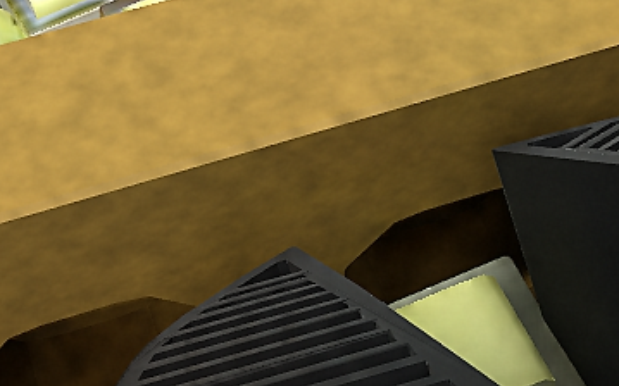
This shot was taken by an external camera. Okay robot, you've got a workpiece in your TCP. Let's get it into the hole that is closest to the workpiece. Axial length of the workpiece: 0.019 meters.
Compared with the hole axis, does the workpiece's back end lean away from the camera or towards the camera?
Away
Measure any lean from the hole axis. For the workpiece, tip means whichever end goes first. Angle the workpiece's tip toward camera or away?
away
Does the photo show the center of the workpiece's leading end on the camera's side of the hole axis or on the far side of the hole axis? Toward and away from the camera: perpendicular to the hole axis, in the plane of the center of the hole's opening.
Camera's side
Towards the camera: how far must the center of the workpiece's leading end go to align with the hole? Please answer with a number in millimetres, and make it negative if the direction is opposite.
-4.3
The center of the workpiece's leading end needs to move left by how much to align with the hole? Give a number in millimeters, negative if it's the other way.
-5.6
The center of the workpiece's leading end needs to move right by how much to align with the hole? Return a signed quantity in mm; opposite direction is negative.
5.6
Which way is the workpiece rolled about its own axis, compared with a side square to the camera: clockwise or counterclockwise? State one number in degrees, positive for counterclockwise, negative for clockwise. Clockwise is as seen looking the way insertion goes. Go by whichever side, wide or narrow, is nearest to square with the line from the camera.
-15
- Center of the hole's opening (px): (460, 261)
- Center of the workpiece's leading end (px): (410, 310)
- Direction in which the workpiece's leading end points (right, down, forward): [-0.43, -0.80, 0.42]
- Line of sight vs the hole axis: 55°
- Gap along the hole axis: 5.3 mm
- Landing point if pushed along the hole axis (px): (388, 262)
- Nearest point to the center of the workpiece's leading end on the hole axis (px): (483, 308)
